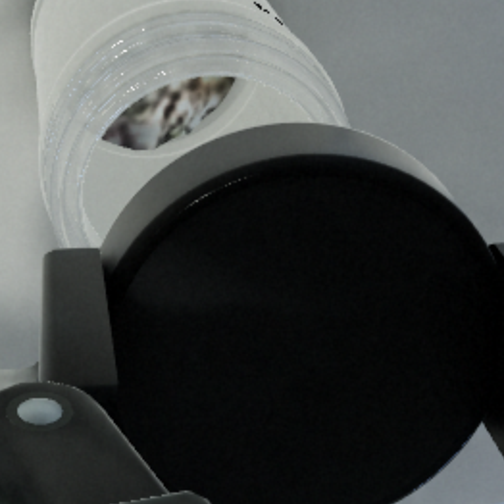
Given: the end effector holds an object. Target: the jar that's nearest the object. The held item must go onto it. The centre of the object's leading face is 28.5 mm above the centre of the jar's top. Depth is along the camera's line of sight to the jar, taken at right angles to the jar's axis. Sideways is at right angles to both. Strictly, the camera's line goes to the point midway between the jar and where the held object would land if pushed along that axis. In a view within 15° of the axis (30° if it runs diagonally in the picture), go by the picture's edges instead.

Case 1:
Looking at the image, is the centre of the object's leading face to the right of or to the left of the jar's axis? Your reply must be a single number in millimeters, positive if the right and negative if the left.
3.6
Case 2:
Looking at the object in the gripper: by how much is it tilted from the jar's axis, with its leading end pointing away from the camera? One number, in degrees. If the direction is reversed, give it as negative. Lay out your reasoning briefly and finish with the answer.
If it were straight, the object would be seen about 28° from end-on
It's seen about 27° from end-on
Its tail end leans 28 - 27 = 1° nearer to the camera, so its leading end points further from the camera
=> 1
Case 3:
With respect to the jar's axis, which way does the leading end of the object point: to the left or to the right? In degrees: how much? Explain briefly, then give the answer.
Leading end at (282, 311)
10 mm back along its center line: (297, 347)
If it were straight, that would be at (298, 347)
The difference has a component of 0.7 px to the left
At about 8.44 px/mm, that's 0.7 / 8.44 = 0.1 mm
Its tail end leans asin(0.1 / 10) = 1° that way, so its leading end points to the right
=> 1° right
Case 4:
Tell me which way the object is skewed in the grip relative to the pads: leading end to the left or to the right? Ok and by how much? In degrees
0°
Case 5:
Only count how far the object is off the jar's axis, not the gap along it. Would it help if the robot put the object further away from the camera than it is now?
No
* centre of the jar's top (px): (210, 202)
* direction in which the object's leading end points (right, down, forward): [-0.05, -0.42, 0.91]
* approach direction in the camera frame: [-0.06, -0.42, 0.90]
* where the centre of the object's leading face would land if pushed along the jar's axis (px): (246, 227)
